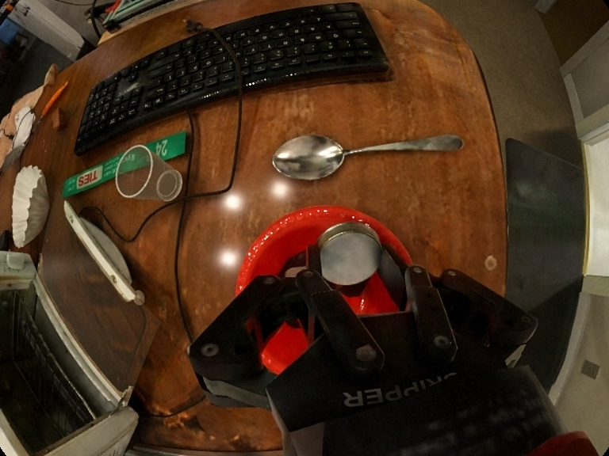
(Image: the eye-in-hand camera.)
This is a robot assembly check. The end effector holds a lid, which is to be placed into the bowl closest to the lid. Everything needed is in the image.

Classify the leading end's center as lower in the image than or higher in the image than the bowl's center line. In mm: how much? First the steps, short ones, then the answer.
Leading end at (347, 250), bowl at (327, 304)
Gap along the axis ≈ 16.2 mm
Pushed straight in, it lands at (346, 250)
Its miss has a component of 53.6 px up in the image
Scale that way ≈ 1.35 px/mm
Offset = 53.6 / 1.35 = 39.7 mm
=> 39.7 mm higher

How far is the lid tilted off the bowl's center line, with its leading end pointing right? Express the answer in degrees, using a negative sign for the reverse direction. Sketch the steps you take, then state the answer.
Leading end at (347, 250)
10 mm back along its center line: (350, 259)
If it were straight, that would be at (348, 251)
The difference has a component of 1.8 px right
At about 1.57 px/mm, that's 1.8 / 1.57 = 1.1 mm
Its tail end leans asin(1.1 / 10) = 6° that way, so its leading end points left
=> -6

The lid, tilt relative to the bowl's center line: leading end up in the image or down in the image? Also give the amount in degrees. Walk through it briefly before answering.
Leading end at (347, 250)
10 mm back along its center line: (350, 259)
If it were straight, that would be at (348, 251)
The difference has a component of 8.8 px down in the image
At about 1.58 px/mm, that's 8.8 / 1.58 = 5.6 mm
Its tail end leans asin(5.6 / 10) = 34° that way, so its leading end points up in the image
=> 34° up

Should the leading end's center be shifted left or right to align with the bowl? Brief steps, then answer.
Leading end at (347, 250), bowl at (327, 304)
Gap along the axis ≈ 16.2 mm
Pushed straight in, it lands at (346, 250)
Its miss has a component of 18.9 px right
Scale that way ≈ 1.36 px/mm
Offset = 18.9 / 1.36 = 13.9 mm
=> Left
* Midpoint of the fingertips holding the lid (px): (347, 256)
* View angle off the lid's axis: 36°
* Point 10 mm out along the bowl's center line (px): (327, 307)
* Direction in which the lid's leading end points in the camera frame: [-0.01, -0.49, 0.87]
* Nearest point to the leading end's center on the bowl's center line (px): (326, 309)
